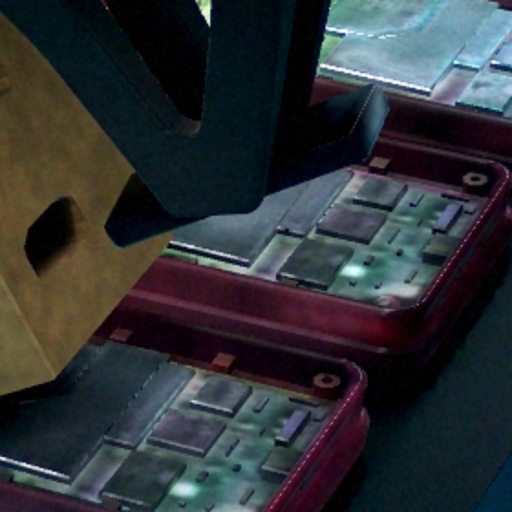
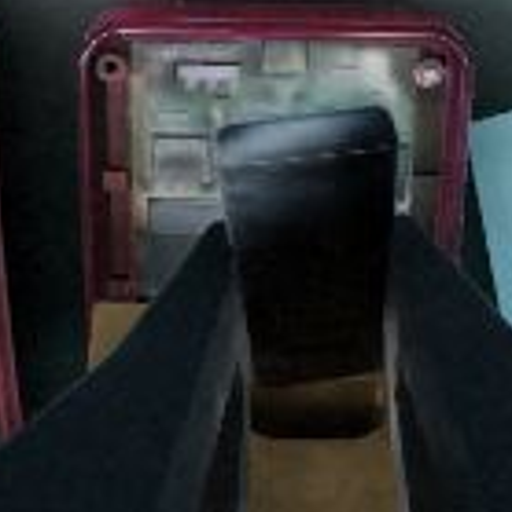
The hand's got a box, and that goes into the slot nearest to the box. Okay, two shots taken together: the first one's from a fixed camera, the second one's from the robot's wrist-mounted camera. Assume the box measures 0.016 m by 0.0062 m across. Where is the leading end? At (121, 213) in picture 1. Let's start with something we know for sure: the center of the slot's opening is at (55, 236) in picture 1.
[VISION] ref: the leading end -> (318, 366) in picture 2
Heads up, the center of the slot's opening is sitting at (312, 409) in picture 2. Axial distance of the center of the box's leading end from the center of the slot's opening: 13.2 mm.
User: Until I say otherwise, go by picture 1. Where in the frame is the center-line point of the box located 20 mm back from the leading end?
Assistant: (228, 173)
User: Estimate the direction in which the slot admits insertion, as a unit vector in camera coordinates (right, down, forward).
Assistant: [-0.78, 0.25, 0.58]
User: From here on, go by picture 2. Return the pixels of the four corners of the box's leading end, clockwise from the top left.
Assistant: (248, 356), (380, 337), (388, 376), (254, 396)
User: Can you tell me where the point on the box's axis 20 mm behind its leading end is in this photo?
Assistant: (313, 283)
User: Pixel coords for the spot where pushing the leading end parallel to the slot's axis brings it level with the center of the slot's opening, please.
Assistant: (313, 412)
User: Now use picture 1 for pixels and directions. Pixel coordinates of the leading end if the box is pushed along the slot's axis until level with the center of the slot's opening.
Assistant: (54, 234)
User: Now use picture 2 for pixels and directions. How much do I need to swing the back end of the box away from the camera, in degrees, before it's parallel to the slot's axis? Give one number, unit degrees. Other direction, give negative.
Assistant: 1
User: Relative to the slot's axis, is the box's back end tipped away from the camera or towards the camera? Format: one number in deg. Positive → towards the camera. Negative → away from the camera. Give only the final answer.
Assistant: 1
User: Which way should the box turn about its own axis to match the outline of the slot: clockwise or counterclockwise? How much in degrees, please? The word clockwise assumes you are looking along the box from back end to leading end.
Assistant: 7 degrees clockwise
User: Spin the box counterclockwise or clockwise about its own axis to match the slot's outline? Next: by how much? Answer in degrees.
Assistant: 7 degrees clockwise
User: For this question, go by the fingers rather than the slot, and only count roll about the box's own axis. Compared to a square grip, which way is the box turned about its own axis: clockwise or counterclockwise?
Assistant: Counterclockwise
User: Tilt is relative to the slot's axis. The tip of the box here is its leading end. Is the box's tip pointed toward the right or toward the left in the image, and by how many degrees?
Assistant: Toward the right, 4°
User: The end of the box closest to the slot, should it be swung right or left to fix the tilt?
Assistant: It should be swung left.
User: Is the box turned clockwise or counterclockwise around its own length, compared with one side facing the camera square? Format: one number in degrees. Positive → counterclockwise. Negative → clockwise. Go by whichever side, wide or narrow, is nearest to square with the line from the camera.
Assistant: 6
